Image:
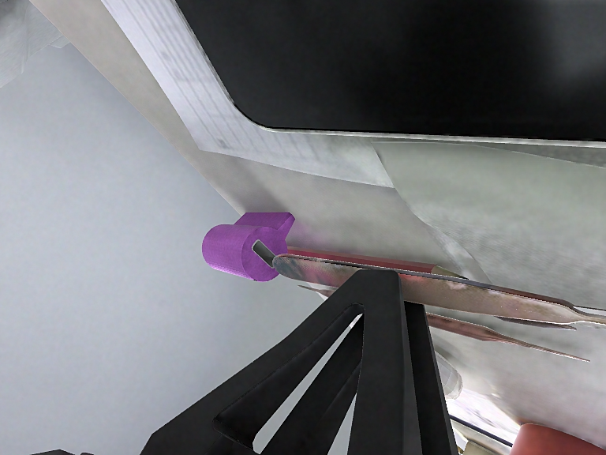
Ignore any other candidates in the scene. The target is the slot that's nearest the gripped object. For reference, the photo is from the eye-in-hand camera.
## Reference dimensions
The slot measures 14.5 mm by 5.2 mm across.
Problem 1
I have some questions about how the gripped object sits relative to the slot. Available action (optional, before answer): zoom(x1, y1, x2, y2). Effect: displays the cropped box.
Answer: zoom(220, 190, 360, 330)
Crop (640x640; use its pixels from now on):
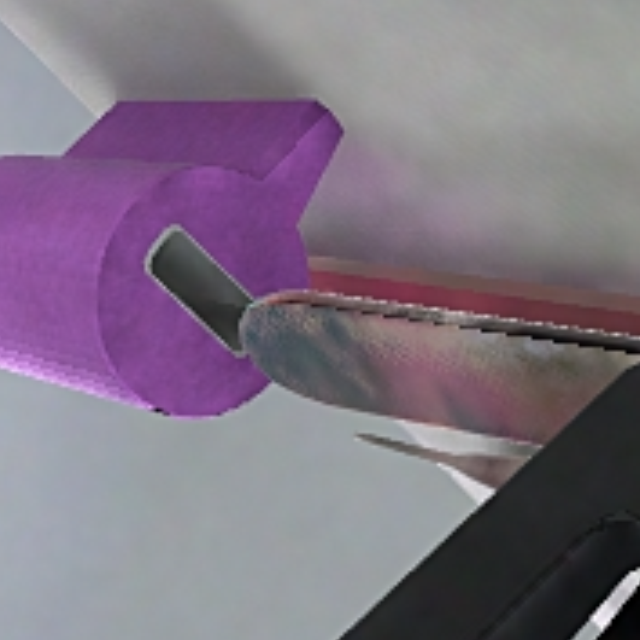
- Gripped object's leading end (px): [247, 337]
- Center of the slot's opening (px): [208, 292]
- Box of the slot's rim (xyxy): [144, 225, 268, 357]
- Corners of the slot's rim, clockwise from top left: [175, 225], [268, 315], [239, 357], [144, 267]
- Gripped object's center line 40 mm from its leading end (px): [572, 391]
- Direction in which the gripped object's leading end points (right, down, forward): [-0.71, -0.03, 0.70]
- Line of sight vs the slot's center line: 33.1°
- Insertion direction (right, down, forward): [-0.62, -0.03, 0.78]
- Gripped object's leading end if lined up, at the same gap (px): [221, 294]
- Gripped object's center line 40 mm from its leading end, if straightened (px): [533, 395]
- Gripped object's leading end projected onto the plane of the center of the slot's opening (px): [234, 334]
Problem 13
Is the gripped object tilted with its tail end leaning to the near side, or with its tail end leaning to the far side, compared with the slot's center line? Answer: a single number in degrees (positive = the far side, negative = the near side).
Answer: 6.5
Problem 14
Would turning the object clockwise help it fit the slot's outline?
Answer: No.
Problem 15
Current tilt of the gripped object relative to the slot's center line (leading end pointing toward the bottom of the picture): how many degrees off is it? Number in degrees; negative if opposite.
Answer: 1.1
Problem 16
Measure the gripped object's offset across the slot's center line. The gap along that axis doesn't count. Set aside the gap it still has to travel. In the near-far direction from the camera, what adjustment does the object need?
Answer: Move it nearer the camera.
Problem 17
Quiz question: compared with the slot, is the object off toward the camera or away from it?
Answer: Away from it
